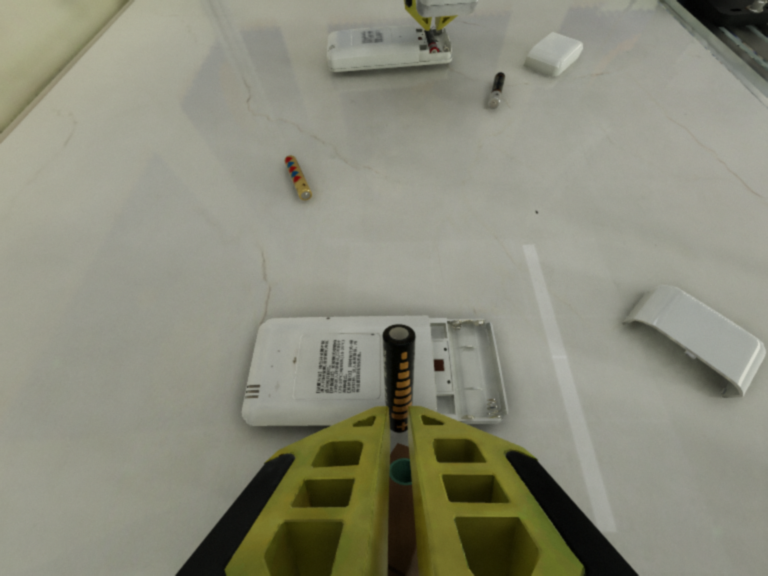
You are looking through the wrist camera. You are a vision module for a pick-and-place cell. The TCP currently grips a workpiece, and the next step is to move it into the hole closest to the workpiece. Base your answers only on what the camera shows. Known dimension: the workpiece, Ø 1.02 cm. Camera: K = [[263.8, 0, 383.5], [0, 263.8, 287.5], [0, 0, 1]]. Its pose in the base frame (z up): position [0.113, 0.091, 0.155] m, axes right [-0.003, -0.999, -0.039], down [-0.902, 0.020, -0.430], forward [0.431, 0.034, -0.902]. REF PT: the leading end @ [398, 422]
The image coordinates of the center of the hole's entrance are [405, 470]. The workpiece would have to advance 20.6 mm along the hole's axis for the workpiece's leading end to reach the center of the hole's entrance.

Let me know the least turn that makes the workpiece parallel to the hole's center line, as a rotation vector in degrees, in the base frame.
[0, 24, 0]

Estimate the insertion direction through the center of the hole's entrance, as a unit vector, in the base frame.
[-0.85, 0.00, -0.53]

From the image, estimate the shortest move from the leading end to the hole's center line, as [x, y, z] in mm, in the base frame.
[0.0, -2.1, 0.0]

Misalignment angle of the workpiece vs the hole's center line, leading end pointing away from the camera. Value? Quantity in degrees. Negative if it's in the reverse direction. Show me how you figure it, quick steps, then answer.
If it were straight, the workpiece would be seen about 56° from end-on
It's seen about 33° from end-on
Its rear end leans 56 - 33 = 23° nearer to the camera, so its leading end points further from the camera
Final answer: 23
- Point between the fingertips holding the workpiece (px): [399, 412]
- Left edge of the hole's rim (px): [391, 470]
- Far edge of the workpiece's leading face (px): [398, 410]
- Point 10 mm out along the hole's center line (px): [404, 447]
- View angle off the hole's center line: 49°
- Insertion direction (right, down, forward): [0.02, 0.99, 0.11]
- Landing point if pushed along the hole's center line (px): [399, 470]
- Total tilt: 24°
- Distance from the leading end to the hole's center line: 2.1 mm
